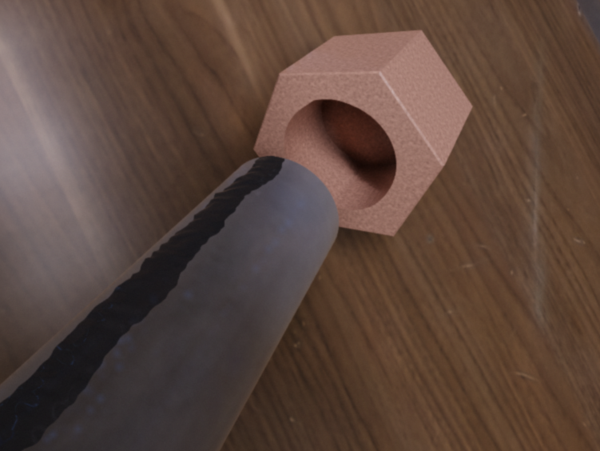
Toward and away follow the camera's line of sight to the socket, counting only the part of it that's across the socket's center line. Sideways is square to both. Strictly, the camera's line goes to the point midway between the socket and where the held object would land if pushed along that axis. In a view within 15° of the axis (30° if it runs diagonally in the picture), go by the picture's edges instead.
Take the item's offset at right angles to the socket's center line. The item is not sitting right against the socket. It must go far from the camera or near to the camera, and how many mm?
Near to the camera, by 15.3 mm.
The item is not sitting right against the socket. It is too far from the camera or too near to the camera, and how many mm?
Too far from the camera, by 15.3 mm.
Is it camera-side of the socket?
No.
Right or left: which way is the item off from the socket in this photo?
It's off to the left.
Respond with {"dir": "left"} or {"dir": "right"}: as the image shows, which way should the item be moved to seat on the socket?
{"dir": "right"}
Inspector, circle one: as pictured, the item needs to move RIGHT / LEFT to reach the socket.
Right
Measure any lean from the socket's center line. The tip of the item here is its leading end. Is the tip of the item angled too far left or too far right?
Too far left
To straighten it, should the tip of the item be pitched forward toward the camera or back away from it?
The tip should be pitched forward toward the camera.
